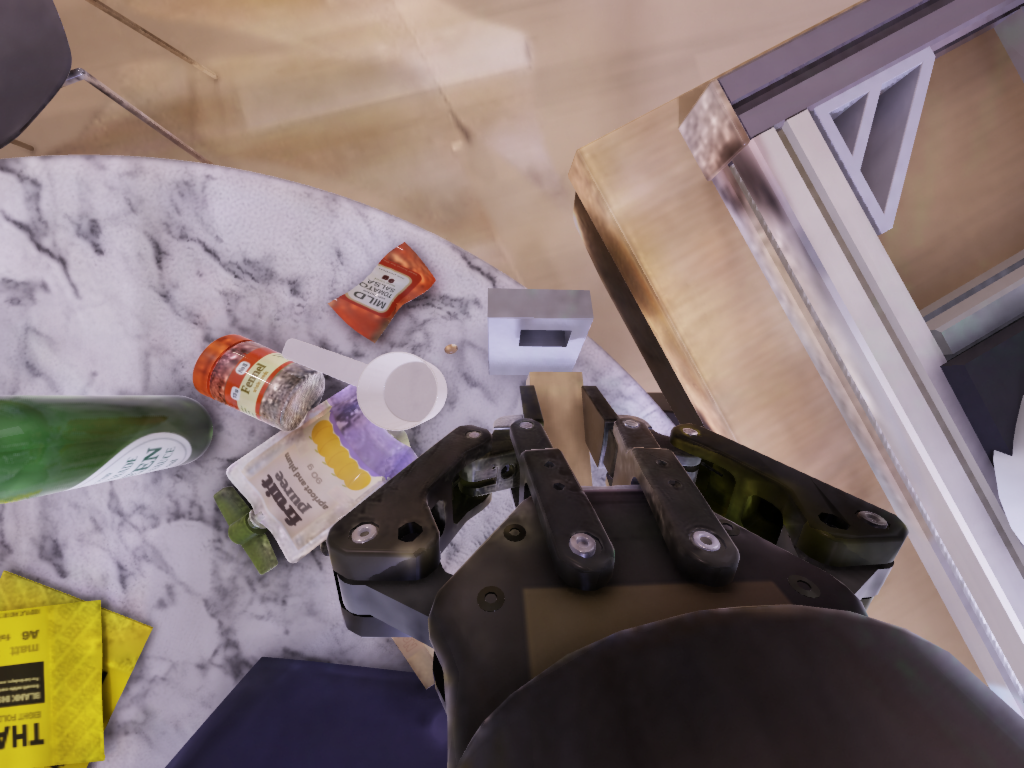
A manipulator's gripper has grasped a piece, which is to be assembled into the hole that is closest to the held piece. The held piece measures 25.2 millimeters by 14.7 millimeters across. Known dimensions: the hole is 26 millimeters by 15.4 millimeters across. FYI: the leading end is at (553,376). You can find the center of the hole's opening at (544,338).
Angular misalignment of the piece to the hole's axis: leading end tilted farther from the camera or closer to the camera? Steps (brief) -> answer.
If it were straight, the piece would be seen about 63° from end-on
It's seen about 72° from end-on
Its tail end leans 72 - 63 = 9° farther from the camera, so its leading end points closer to the camera
Final answer: closer

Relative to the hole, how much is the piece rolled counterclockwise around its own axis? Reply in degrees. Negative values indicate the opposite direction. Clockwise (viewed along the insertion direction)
-2

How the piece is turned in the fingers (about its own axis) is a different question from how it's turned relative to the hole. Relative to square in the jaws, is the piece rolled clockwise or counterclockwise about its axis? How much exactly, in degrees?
1° clockwise

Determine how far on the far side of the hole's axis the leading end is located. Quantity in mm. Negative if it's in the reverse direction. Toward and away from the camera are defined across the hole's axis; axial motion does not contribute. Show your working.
Leading end at (553,376), hole at (544,338)
Gap along the axis ≈ 23.4 mm
Pushed straight in, it lands at (550,336)
Its miss has a component of 1.8 px closer to the camera
Scale that way ≈ 1.07 px/mm
Offset = 1.8 / 1.07 = 1.7 mm
Final answer: -1.7

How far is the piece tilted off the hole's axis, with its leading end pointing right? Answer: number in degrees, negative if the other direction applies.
0

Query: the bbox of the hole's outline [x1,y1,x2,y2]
[518, 329, 572, 346]

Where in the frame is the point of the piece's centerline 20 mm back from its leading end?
(555,416)

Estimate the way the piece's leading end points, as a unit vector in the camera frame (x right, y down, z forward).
[-0.03, -0.95, 0.30]

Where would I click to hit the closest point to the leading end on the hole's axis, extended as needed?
(547,378)
